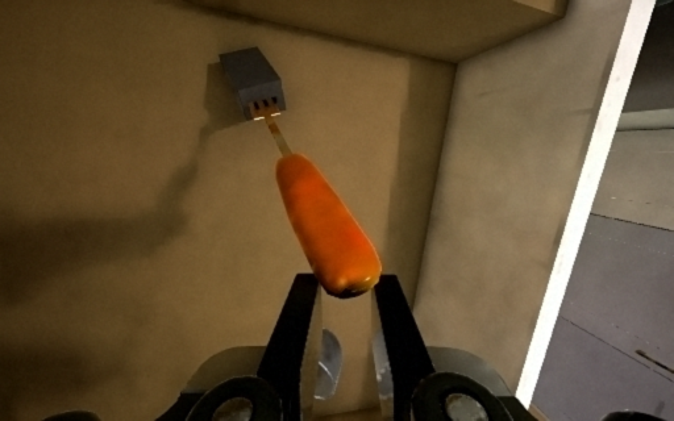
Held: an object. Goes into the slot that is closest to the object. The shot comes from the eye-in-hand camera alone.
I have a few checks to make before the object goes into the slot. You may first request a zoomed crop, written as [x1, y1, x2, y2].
[170, 40, 310, 180]
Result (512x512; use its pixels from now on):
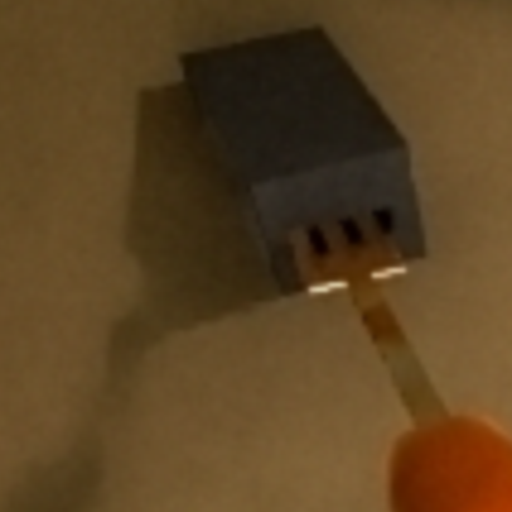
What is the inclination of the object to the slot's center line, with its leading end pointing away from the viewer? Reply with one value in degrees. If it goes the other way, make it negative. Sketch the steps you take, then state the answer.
If it were straight, the object would be seen about 32° from end-on
It's seen about 19° from end-on
Its tail end leans 32 - 19 = 13° toward the viewer, so its leading end points away from the viewer
=> 13
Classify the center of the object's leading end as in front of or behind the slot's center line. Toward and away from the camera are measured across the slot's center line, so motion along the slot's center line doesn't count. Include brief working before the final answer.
Leading end at (328, 223), slot at (344, 232)
Gap along the axis ≈ 12.8 mm
Pushed straight in, it lands at (307, 187)
Its miss has a component of 57.9 px toward the viewer
Scale that way ≈ 5.04 px/mm
Offset = 57.9 / 5.04 = 11.5 mm
=> In front
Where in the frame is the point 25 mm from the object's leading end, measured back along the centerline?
(356, 272)
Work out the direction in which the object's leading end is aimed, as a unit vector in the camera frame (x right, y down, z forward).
[-0.38, -0.60, 0.70]
